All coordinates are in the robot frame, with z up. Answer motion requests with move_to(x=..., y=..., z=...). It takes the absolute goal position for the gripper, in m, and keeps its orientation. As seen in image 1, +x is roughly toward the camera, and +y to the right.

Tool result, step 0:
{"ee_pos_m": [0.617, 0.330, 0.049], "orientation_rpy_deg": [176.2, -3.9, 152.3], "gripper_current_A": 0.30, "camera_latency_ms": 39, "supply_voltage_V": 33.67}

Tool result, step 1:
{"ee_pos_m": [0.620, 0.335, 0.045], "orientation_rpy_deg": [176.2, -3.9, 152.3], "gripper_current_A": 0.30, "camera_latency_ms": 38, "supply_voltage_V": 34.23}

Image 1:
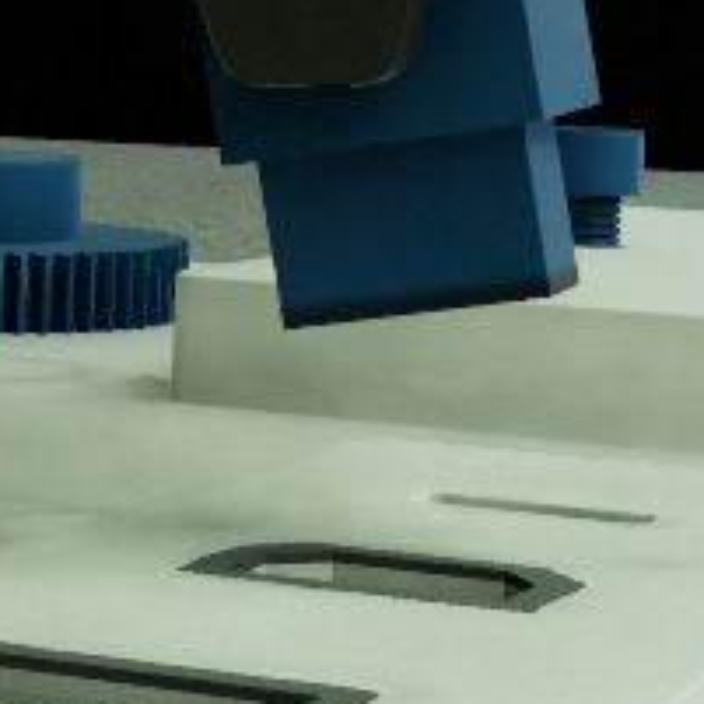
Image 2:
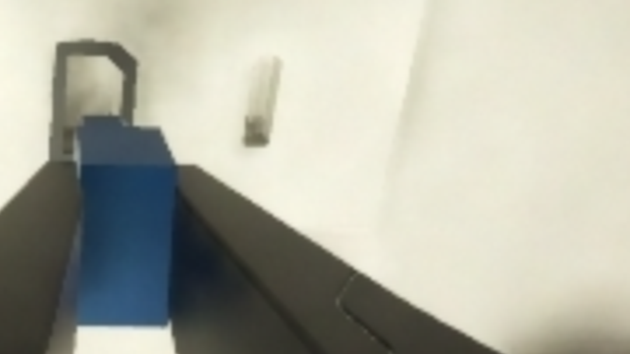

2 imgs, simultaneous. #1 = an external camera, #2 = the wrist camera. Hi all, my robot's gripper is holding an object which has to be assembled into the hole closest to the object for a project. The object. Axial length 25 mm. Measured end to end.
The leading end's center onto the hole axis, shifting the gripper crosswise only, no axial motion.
move_to(x=0.619, y=0.333, z=0.045)
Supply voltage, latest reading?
34.23 V
